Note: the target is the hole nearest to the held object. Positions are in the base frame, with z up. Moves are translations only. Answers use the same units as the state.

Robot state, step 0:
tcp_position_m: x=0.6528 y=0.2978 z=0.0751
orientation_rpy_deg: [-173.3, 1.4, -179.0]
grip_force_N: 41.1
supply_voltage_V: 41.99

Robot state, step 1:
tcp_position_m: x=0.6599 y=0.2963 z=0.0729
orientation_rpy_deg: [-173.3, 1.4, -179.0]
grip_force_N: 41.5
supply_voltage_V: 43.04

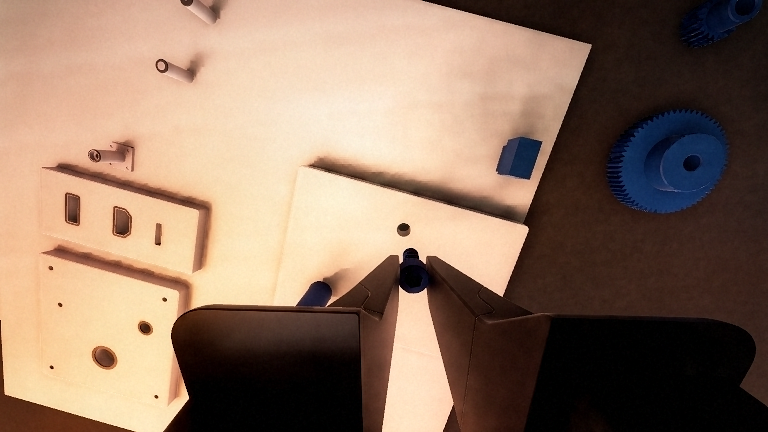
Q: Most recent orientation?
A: [-173.3, 1.4, -179.0]
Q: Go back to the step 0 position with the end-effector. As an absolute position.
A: x=0.6528 y=0.2978 z=0.0751
